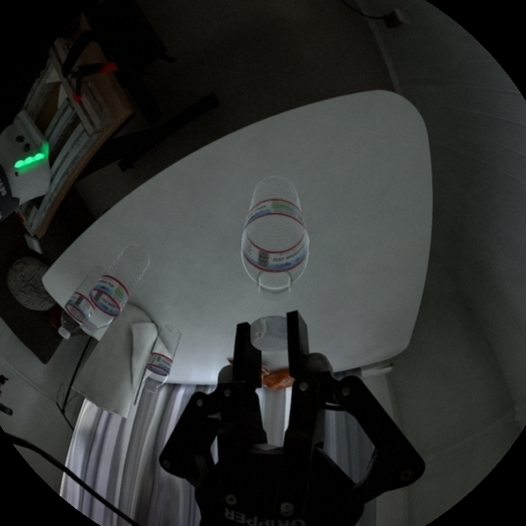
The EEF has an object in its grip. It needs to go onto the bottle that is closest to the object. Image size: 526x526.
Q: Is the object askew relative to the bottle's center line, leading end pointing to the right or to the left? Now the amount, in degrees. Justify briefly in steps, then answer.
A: Leading end at x=273, y=327
10 mm back along its center line: x=273, y=341
If it were straight, that would be at x=272, y=340
The difference has a component of 0.7 px to the right
At about 1.67 px/mm, that's 0.7 / 1.67 = 0.4 mm
Its back end leans asin(0.4 / 10) = 2° that way, so its leading end points to the left
=> 2 degrees left
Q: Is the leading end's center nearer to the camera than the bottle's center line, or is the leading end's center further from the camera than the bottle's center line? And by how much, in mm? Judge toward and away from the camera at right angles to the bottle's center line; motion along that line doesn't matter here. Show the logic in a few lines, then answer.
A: Leading end at x=273, y=327, bottle at x=274, y=291
Gap along the axis ≈ 29.6 mm
Pushed straight on, it lands at x=274, y=293
Its miss has a component of 2.2 px further from the camera
Scale that way ≈ 0.96 px/mm
Offset = 2.2 / 0.96 = 2.3 mm
=> 2.3 mm further
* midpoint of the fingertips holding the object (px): x=272, y=324
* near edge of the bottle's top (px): x=274, y=279
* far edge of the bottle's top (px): x=274, y=301
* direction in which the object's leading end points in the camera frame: [0.01, -0.69, 0.72]
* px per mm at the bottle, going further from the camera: 1.0
